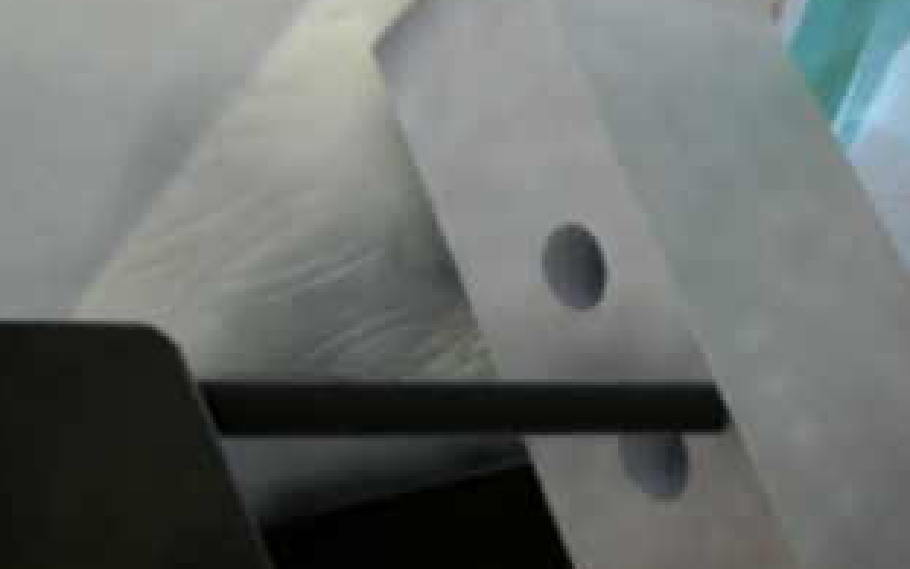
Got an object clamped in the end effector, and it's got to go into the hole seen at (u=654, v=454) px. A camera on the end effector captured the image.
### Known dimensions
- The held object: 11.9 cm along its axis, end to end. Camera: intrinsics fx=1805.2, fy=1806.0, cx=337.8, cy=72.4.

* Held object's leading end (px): (709, 408)
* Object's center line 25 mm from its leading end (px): (517, 408)
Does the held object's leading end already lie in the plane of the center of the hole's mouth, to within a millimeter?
Yes
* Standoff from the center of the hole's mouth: 0 mm
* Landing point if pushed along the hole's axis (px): (711, 408)
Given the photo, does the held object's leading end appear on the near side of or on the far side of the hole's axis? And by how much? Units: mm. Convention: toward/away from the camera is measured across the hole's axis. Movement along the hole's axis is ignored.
7 mm to the near side
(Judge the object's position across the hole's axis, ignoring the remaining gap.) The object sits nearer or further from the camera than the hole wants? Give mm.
Nearer, 7 mm.
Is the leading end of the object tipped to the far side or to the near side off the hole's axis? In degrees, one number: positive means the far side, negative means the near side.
1
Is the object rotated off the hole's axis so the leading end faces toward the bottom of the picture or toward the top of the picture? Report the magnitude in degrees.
0 degrees
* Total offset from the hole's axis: 8 mm
